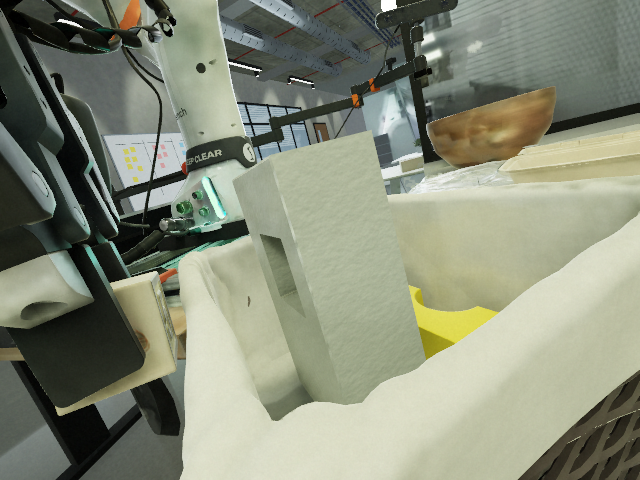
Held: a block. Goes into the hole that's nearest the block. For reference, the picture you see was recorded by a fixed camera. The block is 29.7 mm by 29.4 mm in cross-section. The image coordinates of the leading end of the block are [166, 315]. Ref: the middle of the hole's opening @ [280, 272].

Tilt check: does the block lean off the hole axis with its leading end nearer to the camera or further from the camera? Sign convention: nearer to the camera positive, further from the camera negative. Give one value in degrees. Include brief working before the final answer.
If it were straight, the block would be seen about 97° from end-on
It's seen about 95° from end-on
Its tail end leans 97 - 95 = 2° nearer to the camera, so its leading end points further from the camera
So: -2
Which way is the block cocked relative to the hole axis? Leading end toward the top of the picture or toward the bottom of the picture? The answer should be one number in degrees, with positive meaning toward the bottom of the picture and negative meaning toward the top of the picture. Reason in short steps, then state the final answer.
Leading end at [166, 315]
10 mm back along its center line: [134, 325]
If it were straight, that would be at [134, 328]
The difference has a component of 2.6 px toward the top of the picture
At about 3.0 px/mm, that's 2.6 / 3.0 = 0.9 mm
Its tail end leans asin(0.9 / 10) = 5° that way, so its leading end points toward the bottom of the picture
So: 5
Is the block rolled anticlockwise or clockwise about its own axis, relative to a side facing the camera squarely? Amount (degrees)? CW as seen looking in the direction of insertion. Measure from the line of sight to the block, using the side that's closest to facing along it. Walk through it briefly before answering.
Across its leading end, its midline runs from [154, 274] to [178, 355]
Square to the camera, that would run from [155, 274] to [177, 357]
So it's rolled about 12° clockwise
So: Clockwise, 12°
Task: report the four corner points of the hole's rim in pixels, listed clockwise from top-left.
[259, 233], [280, 238], [306, 318], [280, 298]
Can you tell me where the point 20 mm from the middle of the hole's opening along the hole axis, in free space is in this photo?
[232, 292]
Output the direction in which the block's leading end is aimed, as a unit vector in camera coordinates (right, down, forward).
[0.88, -0.25, 0.40]
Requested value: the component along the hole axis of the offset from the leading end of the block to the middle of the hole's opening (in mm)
43.4 mm
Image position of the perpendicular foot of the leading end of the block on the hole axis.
[168, 318]
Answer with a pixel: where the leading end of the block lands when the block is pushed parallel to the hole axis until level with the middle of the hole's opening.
[281, 269]
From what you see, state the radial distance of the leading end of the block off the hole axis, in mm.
2.7 mm
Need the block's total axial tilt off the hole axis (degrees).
5°
